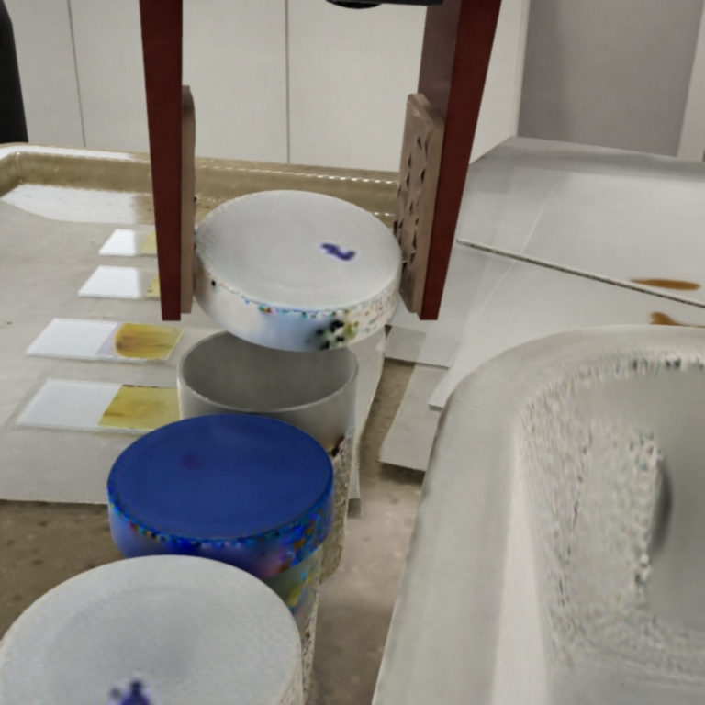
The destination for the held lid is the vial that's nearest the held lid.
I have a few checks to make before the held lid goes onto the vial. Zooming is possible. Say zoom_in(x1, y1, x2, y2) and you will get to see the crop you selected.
zoom_in(160, 180, 530, 550)
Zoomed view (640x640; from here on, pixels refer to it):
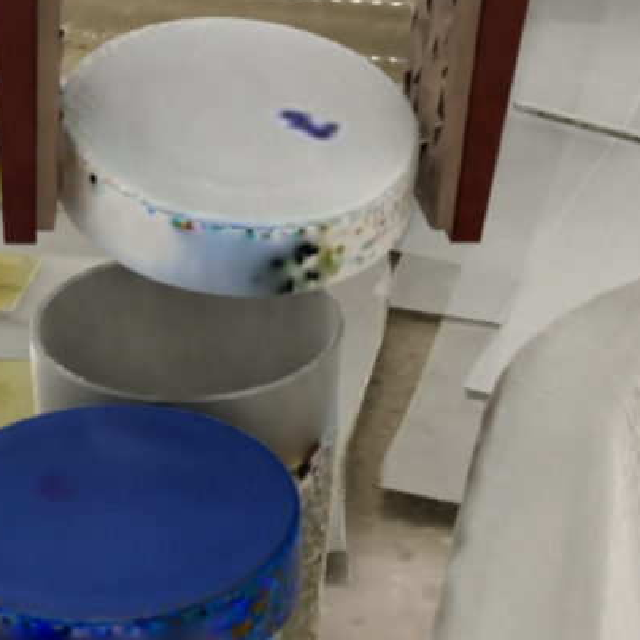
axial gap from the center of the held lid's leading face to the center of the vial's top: 17.9 mm
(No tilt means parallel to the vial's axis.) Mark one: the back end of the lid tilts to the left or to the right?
right
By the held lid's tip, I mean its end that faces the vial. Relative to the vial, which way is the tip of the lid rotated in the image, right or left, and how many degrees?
Left, 5 degrees
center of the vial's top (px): (187, 317)
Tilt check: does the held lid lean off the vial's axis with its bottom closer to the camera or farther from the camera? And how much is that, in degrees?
farther, 13 deg
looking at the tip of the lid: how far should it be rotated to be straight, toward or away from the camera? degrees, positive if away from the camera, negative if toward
-13°
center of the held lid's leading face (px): (234, 181)
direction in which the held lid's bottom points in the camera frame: [-0.12, 0.75, 0.65]
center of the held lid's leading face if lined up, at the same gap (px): (183, 186)
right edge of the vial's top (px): (344, 314)
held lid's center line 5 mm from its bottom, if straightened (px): (233, 142)
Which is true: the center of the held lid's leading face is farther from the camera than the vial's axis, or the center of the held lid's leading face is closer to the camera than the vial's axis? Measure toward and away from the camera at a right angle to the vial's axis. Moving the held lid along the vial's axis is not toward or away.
farther
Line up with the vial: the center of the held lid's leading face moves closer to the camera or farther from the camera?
closer
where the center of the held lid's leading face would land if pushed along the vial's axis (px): (235, 311)
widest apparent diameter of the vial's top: 316 px
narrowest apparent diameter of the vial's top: 151 px
